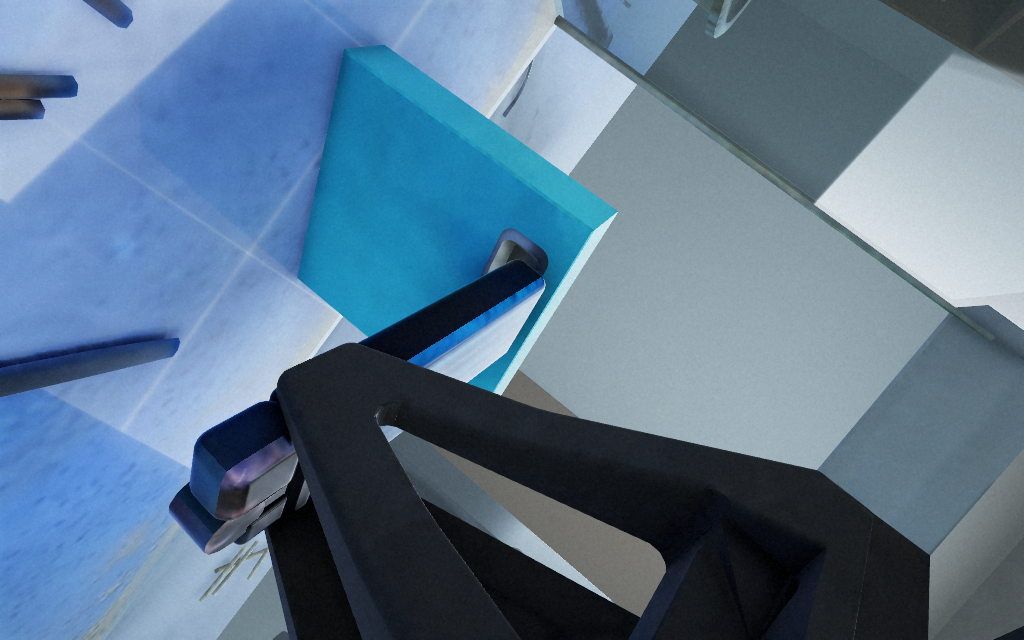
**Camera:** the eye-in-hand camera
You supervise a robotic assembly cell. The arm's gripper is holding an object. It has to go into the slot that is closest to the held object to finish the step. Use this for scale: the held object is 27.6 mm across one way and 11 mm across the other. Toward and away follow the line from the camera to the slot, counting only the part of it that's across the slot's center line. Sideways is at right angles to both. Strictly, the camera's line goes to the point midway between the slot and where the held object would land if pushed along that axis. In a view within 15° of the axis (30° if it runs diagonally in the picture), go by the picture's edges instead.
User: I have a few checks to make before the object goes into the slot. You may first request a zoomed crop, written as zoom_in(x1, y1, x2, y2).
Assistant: zoom_in(170, 140, 670, 640)
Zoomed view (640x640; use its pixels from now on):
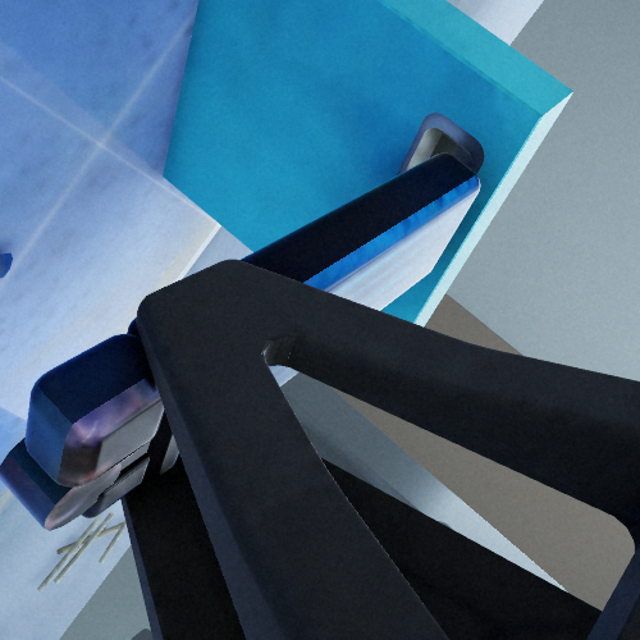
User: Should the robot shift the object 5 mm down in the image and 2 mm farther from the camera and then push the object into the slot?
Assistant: Not yet. That move goes the wrong way. Swing the object's rear end 4.0° down in the image, pivoting on its leading end. Shift the object 5 mm up in the image and 2 mm farther from the camera. Then push it straight in.
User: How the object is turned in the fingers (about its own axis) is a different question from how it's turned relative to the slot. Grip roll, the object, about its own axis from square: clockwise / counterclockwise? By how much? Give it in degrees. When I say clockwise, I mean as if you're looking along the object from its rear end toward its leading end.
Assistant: 2.6° clockwise
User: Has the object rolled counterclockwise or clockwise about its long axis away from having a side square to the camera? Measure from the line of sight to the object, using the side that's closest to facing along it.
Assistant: Counterclockwise
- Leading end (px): (439, 212)
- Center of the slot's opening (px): (426, 192)
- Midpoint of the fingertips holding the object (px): (165, 356)
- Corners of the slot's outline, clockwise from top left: (429, 121), (478, 158), (422, 255), (380, 221)
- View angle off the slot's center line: 40.0°
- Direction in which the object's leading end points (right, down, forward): [0.52, -0.36, 0.77]
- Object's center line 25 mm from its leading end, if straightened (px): (367, 271)
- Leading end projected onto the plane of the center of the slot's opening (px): (445, 206)
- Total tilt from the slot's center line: 4.3°
